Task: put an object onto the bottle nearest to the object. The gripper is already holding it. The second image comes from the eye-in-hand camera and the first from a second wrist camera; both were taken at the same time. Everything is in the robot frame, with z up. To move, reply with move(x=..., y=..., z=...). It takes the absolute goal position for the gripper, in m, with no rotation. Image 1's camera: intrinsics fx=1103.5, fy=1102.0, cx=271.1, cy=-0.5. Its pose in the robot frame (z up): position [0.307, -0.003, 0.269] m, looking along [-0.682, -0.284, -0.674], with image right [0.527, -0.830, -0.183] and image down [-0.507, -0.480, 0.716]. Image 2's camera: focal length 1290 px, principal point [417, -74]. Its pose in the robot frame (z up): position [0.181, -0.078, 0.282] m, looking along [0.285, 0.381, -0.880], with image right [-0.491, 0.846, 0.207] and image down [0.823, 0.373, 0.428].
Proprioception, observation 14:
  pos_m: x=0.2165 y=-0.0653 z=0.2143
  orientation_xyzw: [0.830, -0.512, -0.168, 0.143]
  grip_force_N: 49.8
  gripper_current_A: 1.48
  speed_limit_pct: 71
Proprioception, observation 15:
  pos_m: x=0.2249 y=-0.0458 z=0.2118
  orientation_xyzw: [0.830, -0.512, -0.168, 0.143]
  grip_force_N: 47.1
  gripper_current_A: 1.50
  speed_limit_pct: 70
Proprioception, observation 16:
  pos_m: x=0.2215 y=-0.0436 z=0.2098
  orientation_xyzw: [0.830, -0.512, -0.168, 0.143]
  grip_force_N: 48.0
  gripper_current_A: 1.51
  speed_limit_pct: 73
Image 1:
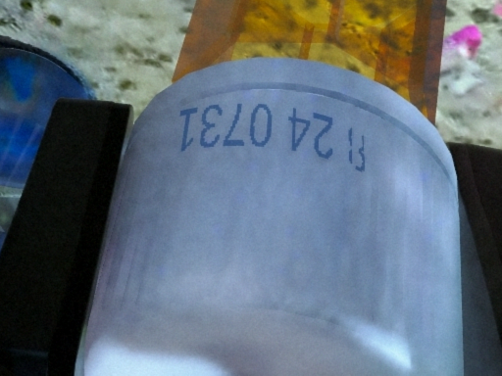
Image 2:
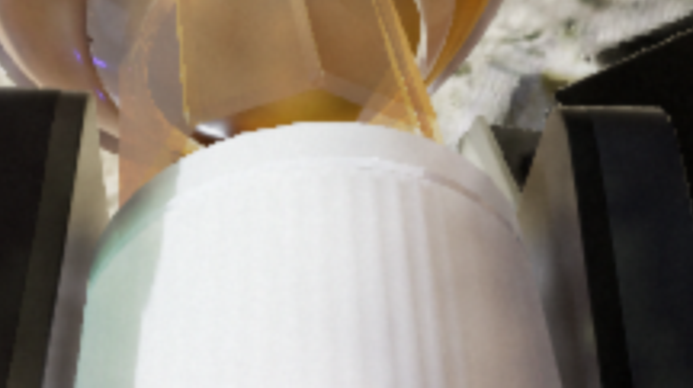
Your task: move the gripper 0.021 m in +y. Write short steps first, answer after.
Now at x=0.2215 y=-0.0436 z=0.2098
Move by x=0.0000 y=0.0210 z=0.0000
x: 0.2215 + 0.0000 = 0.2215
y: -0.0436 + 0.0210 = -0.0226
z: 0.2098 + 0.0000 = 0.2098
Final answer: move(x=0.2215, y=-0.0226, z=0.2098)

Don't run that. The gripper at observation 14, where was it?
x=0.2165 y=-0.0653 z=0.2143
